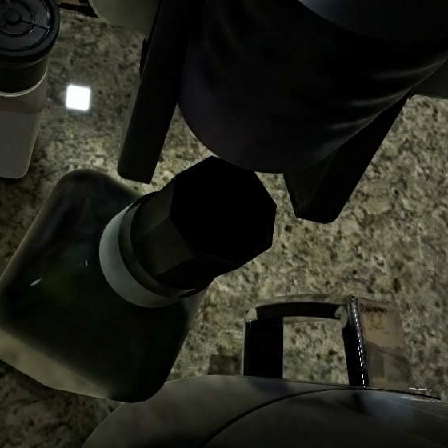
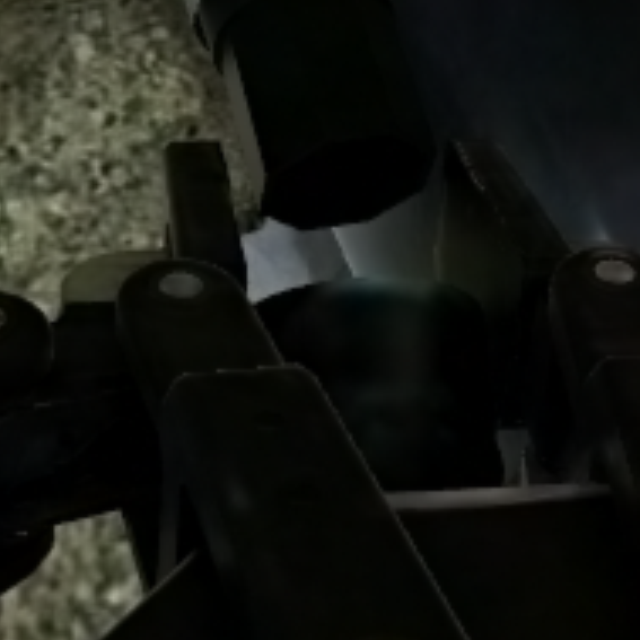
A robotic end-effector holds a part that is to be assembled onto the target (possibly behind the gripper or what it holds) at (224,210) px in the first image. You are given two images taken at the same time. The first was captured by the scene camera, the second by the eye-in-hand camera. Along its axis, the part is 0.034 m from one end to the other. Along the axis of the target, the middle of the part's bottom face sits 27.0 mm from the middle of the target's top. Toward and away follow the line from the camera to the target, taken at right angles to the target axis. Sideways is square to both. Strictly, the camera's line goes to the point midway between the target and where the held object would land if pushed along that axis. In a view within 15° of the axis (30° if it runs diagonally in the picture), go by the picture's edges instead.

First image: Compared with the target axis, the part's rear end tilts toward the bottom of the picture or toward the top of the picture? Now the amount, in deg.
up, 6 degrees

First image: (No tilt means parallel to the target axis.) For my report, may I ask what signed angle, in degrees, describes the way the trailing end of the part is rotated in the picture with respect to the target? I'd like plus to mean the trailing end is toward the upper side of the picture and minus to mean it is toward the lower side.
+6°
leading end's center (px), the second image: [353, 333]

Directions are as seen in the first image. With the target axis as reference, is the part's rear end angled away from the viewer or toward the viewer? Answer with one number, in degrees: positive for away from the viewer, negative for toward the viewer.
-7

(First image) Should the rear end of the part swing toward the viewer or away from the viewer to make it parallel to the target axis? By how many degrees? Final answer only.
away, 7 degrees
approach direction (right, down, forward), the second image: [-0.15, -0.81, 0.57]
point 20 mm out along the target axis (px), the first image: [275, 178]
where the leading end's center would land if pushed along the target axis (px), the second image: [301, 142]
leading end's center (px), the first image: [263, 90]
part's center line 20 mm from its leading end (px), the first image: [320, 12]
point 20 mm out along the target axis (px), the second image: [386, 313]

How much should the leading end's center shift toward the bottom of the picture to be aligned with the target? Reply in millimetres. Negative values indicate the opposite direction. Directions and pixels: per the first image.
13.5
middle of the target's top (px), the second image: [348, 182]
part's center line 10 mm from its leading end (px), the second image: [360, 413]
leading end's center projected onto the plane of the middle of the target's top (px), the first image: [198, 152]

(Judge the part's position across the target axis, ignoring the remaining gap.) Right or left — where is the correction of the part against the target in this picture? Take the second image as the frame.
Right
